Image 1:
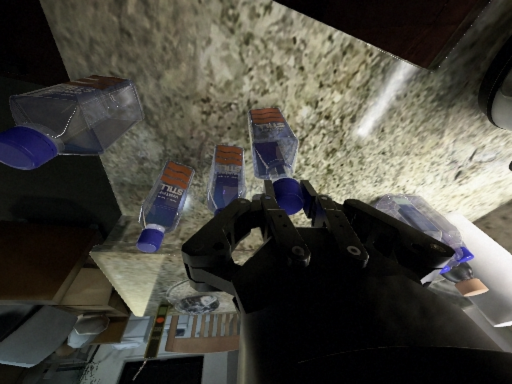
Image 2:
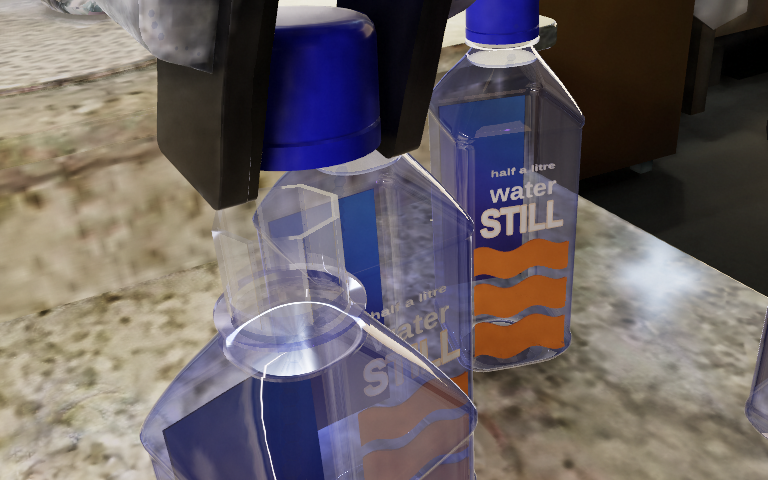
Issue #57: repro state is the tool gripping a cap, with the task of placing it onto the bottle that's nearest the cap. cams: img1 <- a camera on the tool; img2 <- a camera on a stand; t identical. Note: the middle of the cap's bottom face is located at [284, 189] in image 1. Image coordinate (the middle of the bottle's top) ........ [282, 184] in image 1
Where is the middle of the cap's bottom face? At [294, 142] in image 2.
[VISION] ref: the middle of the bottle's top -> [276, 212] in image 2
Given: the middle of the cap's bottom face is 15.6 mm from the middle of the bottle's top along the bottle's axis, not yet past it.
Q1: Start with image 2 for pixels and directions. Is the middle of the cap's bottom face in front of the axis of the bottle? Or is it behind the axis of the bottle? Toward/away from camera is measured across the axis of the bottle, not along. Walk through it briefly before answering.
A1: Image 2: leading end at [294, 142], bottle at [276, 212]
Image 1: leading end at [284, 189], bottle at [282, 184]
Let g be the gap along the axis, d the offset away from image 2's camera, and s the offset to the right in image 2
s ≈ 5.1 mm
In image 2 it looks 12.1 mm out along the axis: 0.9 g + 0.43 d - 0.01 s = 12.1
In image 1 it looks 0.3 mm across the axis (right is positive): -0.78 d - 0.63 s = 0.3
Solving: g = 15.7 mm, d = -4.5 mm
Final answer: in front

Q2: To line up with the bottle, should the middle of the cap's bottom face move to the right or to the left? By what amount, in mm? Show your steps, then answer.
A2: Leading end at [294, 142], bottle at [276, 212]
Gap along the axis ≈ 15.6 mm
Pushed straight on, it lands at [304, 218]
Its miss has a component of 26.4 px to the right
Scale that way ≈ 5.19 px/mm
Offset = 26.4 / 5.19 = 5.1 mm
Final answer: left, 5.1 mm

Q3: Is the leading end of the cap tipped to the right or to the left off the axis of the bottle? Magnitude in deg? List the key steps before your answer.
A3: Leading end at [294, 142]
20 mm back along its center line: [286, 30]
If it were straight, that would be at [280, 32]
The difference has a component of 6.4 px to the right
At about 5.89 px/mm, that's 6.4 / 5.89 = 1.1 mm
Its tail end leans asin(1.1 / 20) = 3° that way, so its leading end points to the left
Final answer: left, 3 degrees

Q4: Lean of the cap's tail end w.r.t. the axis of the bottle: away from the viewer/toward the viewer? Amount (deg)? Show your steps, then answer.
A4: If it were straight, the cap would be seen about 69° from end-on
It's seen about 73° from end-on
Its tail end leans 73 - 69 = 4° away from the viewer, so its leading end points toward the viewer
Final answer: away, 4 degrees
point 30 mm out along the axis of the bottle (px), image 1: [289, 204]
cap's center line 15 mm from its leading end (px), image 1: [286, 200]
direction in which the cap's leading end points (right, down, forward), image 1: [0.00, -0.69, 0.72]
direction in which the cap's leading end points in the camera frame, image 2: [0.02, 0.91, 0.41]
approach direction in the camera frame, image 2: [0.07, 0.88, 0.48]
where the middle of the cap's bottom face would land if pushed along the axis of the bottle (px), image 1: [281, 180]
